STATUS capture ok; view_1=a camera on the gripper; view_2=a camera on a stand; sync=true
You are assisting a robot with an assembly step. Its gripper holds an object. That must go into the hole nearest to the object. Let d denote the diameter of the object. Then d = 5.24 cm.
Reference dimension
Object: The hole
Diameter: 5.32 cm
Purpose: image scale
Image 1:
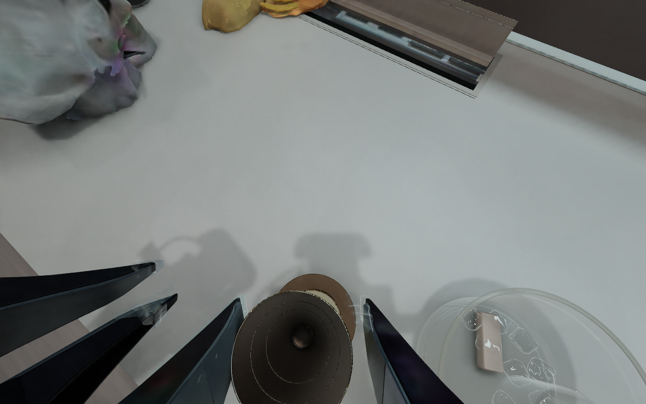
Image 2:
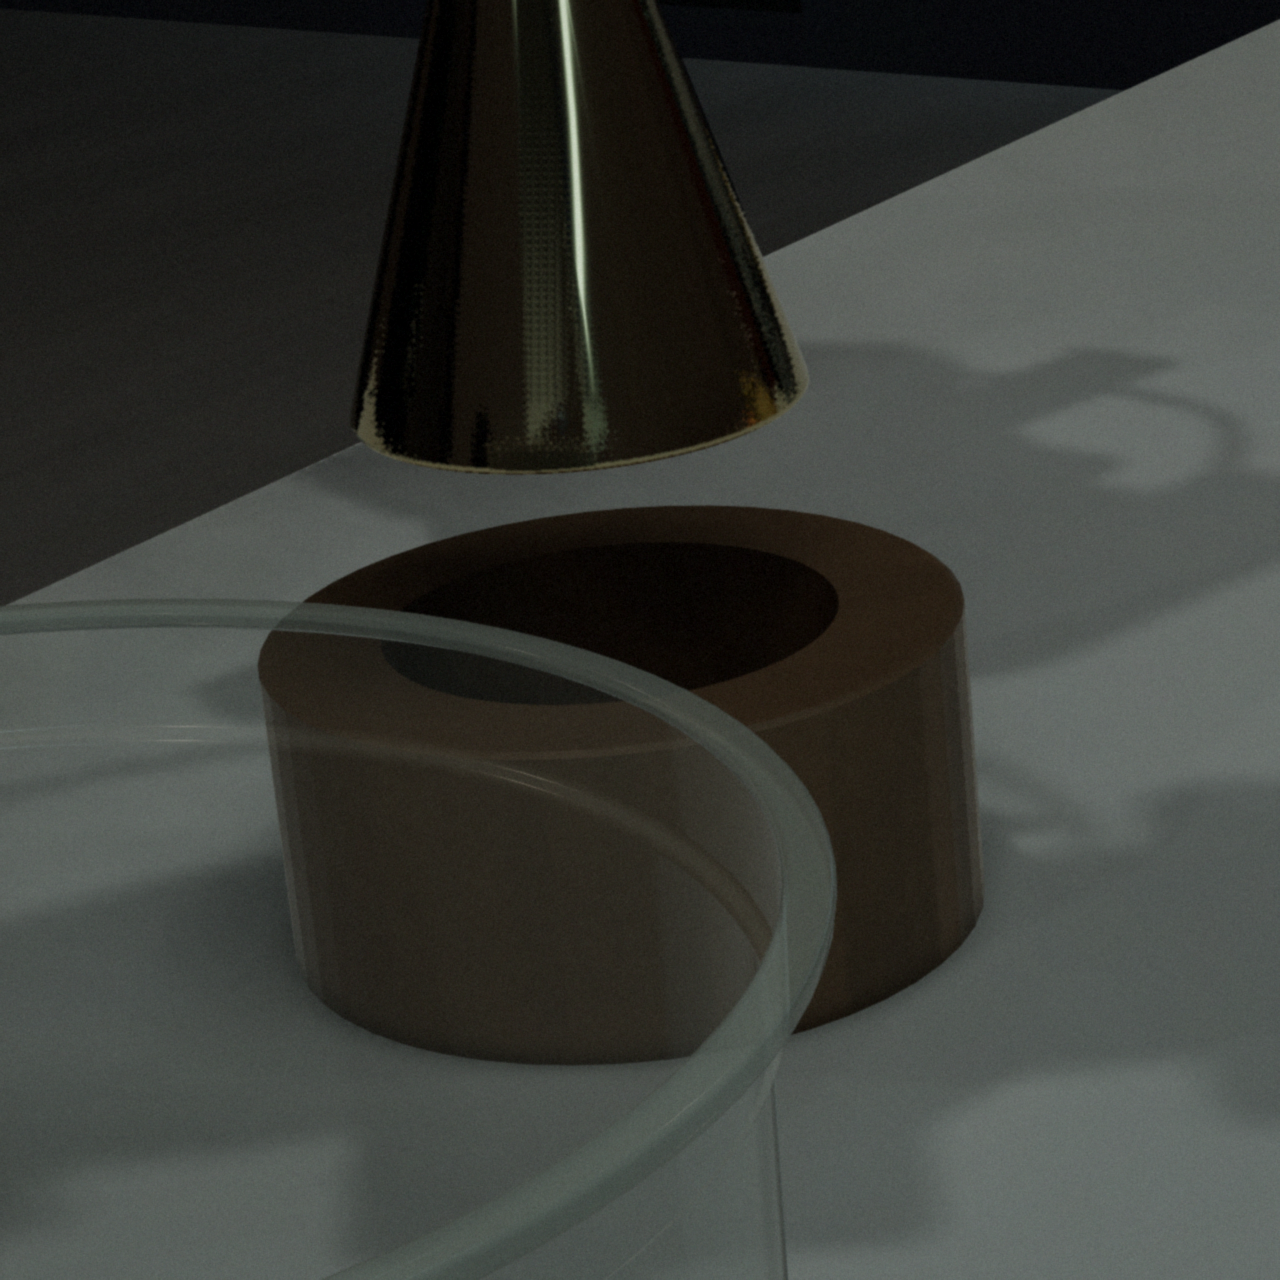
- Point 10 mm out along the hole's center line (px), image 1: (311, 319)
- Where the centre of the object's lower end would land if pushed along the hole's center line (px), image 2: (602, 621)
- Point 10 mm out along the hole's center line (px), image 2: (601, 538)
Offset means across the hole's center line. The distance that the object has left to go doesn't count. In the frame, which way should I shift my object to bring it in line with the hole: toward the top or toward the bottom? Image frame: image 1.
top
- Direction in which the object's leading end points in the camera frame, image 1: [0.01, 0.37, 0.93]
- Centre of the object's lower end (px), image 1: (311, 322)
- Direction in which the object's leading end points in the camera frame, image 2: [0.09, 0.93, 0.36]
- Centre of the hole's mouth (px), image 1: (312, 318)
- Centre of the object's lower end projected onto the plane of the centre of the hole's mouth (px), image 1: (312, 319)
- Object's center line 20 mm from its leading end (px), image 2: (562, 229)
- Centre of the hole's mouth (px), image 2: (609, 619)
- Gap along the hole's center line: 2.70 cm
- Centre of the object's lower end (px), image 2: (579, 399)
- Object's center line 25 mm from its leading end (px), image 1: (309, 325)
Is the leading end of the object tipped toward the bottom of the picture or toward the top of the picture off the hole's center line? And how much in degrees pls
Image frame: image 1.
0°
